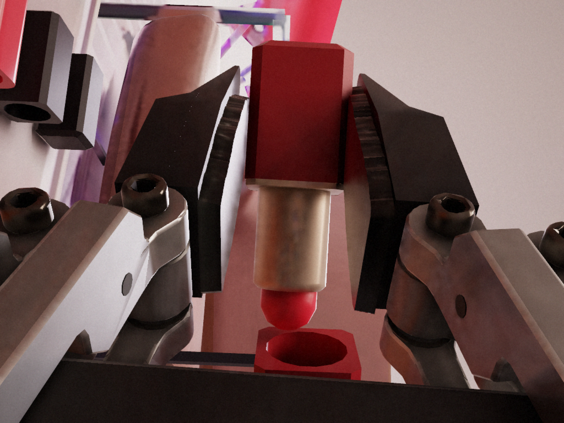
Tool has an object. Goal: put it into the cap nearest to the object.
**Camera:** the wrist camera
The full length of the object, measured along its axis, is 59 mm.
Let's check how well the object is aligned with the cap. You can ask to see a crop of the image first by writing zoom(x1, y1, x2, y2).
zoom(130, 103, 450, 423)
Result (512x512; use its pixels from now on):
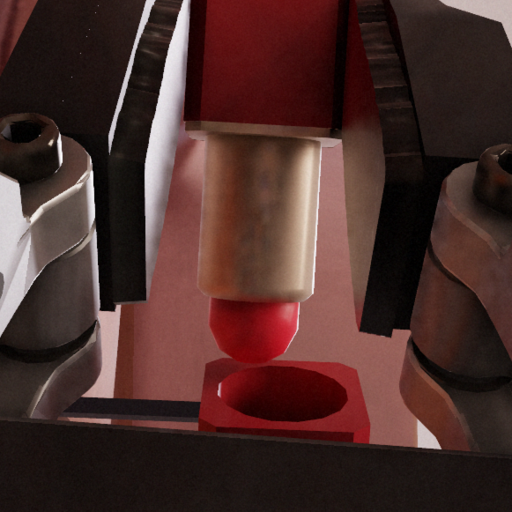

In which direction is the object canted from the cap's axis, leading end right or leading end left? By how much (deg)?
left, 1 deg

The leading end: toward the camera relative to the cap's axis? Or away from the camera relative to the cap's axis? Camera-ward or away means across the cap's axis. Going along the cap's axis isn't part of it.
away

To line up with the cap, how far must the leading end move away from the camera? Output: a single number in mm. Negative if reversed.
-5

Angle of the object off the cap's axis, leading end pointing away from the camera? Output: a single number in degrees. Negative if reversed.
-14

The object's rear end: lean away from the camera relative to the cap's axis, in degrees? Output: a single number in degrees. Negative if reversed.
+14
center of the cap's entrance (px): [282, 392]
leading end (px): [251, 360]
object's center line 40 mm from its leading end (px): [268, 61]
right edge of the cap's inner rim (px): [348, 395]
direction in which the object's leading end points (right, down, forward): [-0.06, 1.00, -0.03]
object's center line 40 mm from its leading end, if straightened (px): [263, 59]
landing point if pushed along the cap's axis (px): [250, 374]
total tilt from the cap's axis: 14 deg
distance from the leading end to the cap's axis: 7 mm
